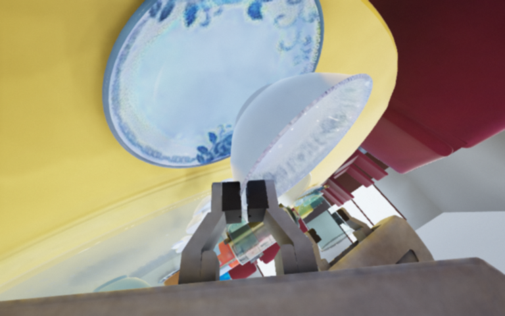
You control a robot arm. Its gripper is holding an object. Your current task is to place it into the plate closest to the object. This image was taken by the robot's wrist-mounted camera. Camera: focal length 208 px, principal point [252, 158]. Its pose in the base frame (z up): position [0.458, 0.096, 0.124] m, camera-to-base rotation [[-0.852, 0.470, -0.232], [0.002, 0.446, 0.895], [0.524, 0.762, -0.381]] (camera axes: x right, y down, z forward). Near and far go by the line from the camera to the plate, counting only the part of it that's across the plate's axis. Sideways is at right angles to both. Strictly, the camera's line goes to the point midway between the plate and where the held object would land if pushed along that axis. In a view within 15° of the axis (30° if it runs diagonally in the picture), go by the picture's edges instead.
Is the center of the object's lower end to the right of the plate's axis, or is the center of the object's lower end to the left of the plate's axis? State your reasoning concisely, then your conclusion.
Leading end at [261, 112], plate at [234, 101]
Gap along the axis ≈ 17.2 mm
Pushed straight in, it lands at [249, 98]
Its miss has a component of 13.7 px right
Scale that way ≈ 1.3 px/mm
Offset = 13.7 / 1.3 = 10.5 mm
Final answer: Right
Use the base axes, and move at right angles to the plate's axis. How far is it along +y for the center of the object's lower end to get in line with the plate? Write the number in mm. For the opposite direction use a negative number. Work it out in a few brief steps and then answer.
Move right ≈ -10.5 mm, along [-0.92, -0.39, 0.00]
Move to the far side ≈ -9.0 mm, along [-0.39, 0.92, 0.00]
y: -10.5 × -0.39 + -9.0 × 0.92 = -4.2 mm
Final answer: -4.2
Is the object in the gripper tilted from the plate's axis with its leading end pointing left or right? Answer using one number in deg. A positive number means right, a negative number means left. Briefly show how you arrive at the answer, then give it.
Leading end at [261, 112]
30 mm back along its center line: [288, 138]
If it were straight, that would be at [284, 141]
The difference has a component of 5.4 px right
At about 1.44 px/mm, that's 5.4 / 1.44 = 3.8 mm
Its rear end leans asin(3.8 / 30) = 7° that way, so its leading end points left
Final answer: -7
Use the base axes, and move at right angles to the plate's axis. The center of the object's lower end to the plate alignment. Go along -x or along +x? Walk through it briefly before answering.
Move right ≈ -10.5 mm, along [-0.92, -0.39, 0.00]
Move to the far side ≈ -9.0 mm, along [-0.39, 0.92, 0.00]
x: -10.5 × -0.92 + -9.0 × -0.39 = 13.2 mm
Final answer: +x
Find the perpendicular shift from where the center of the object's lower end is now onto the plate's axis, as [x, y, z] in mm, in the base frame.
[13.2, -4.2, 0.0]
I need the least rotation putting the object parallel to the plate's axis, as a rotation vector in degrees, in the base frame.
[-3, 7, 0]
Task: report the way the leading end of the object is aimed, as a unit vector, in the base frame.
[0.12, 0.05, -0.99]
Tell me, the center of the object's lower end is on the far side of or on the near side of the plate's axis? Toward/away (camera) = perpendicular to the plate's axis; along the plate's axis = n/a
Far side
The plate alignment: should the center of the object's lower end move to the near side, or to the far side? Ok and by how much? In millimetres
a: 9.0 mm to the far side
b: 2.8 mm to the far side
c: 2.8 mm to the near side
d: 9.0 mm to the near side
d
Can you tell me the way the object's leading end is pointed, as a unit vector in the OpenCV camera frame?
[-0.62, -0.68, 0.39]
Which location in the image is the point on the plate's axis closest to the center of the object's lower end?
[246, 116]
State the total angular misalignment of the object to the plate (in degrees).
7°
